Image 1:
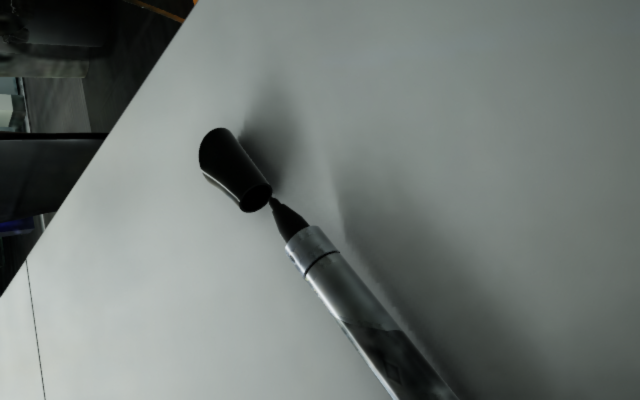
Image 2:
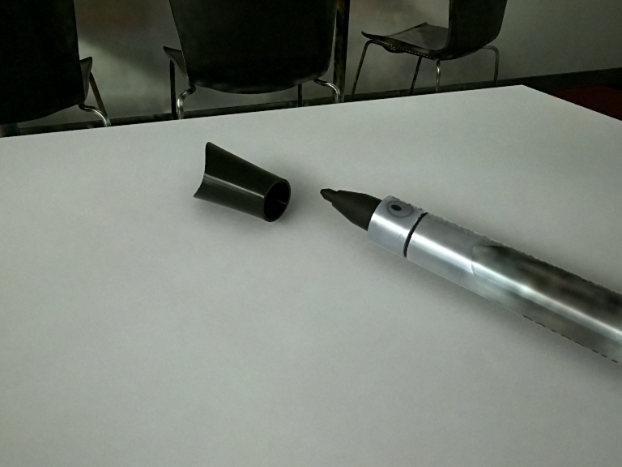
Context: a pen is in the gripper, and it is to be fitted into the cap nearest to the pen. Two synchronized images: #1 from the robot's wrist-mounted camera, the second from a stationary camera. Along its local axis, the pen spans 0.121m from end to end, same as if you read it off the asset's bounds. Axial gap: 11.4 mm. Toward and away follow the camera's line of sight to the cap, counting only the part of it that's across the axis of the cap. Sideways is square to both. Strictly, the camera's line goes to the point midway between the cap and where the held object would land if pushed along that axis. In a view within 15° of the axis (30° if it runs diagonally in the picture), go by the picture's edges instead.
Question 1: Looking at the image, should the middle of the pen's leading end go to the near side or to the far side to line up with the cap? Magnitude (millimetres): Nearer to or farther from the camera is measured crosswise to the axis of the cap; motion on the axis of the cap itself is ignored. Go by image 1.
9.2 mm to the far side

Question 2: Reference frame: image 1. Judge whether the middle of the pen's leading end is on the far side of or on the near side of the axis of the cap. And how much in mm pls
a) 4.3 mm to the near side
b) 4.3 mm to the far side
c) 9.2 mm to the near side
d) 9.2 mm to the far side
c

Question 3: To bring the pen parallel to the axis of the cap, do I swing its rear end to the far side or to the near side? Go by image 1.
near side

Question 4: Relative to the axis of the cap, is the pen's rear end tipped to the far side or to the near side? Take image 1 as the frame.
far side

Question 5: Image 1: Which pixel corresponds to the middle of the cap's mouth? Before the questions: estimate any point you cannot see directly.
(256, 198)

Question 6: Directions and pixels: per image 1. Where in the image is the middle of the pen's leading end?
(269, 197)

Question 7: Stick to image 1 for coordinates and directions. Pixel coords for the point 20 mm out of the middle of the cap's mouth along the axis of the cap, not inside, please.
(281, 229)

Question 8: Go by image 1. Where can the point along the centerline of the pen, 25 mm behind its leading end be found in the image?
(305, 243)

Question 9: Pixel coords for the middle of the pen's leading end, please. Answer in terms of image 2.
(320, 190)

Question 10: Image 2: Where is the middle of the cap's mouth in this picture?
(276, 200)

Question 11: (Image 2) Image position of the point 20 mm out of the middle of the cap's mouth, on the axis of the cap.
(325, 221)

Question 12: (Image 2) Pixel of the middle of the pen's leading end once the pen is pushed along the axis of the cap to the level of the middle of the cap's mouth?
(293, 180)

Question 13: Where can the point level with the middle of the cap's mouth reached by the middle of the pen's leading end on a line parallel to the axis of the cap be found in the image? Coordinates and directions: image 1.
(255, 180)

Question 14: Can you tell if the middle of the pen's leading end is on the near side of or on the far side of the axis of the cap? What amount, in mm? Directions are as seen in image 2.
5.3 mm to the far side

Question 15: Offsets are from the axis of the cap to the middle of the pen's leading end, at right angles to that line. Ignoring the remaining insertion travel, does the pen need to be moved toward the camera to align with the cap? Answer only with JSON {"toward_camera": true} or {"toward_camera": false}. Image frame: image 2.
{"toward_camera": true}
